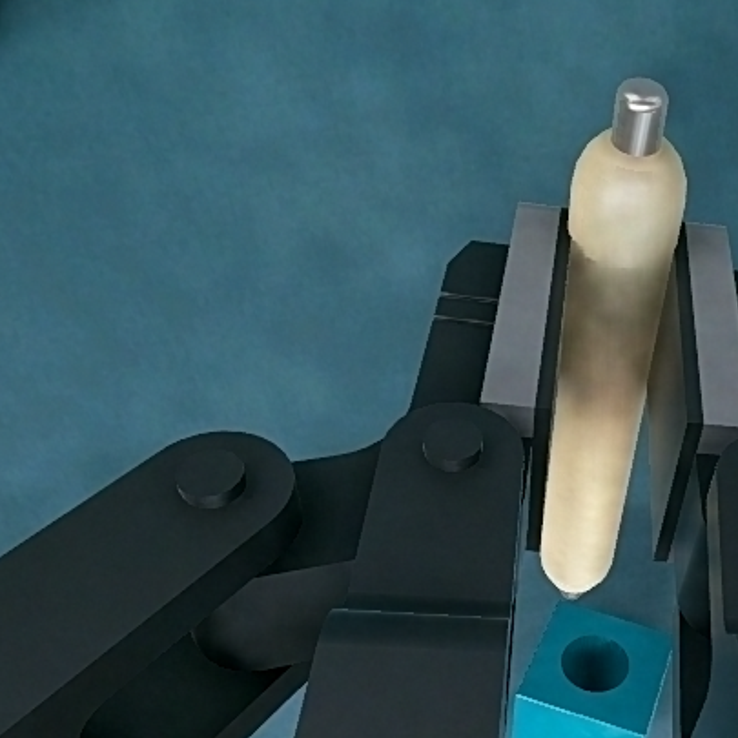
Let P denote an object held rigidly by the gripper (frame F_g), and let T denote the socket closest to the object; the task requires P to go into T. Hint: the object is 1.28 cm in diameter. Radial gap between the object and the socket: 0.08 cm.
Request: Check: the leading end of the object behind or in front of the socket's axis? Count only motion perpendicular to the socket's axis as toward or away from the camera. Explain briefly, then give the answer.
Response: Leading end at (571, 592), socket at (595, 662)
Gap along the axis ≈ 24.5 mm
Pushed straight in, it lands at (560, 669)
Its miss has a component of 11.4 px toward the viewer
Scale that way ≈ 3.99 px/mm
Offset = 11.4 / 3.99 = 2.9 mm
=> in front
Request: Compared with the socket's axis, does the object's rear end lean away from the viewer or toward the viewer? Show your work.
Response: Leading end at (571, 592)
50 mm back along its center line: (597, 413)
If it were straight, that would be at (601, 377)
The difference has a component of 32.7 px toward the viewer
At about 4.15 px/mm, that's 32.7 / 4.15 = 7.9 mm
Its rear end leans asin(7.9 / 50) = 9° that way, so its leading end points away from the viewer
=> toward
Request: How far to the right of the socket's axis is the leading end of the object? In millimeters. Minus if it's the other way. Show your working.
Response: Leading end at (571, 592), socket at (595, 662)
Gap along the axis ≈ 24.5 mm
Pushed straight in, it lands at (560, 669)
Its miss has a component of 33.3 px to the left
Scale that way ≈ 4.81 px/mm
Offset = 33.3 / 4.81 = 6.9 mm
=> -6.9
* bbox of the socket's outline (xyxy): [560, 635, 629, 692]
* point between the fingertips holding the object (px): (613, 311)
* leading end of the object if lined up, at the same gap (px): (609, 587)
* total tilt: 9°
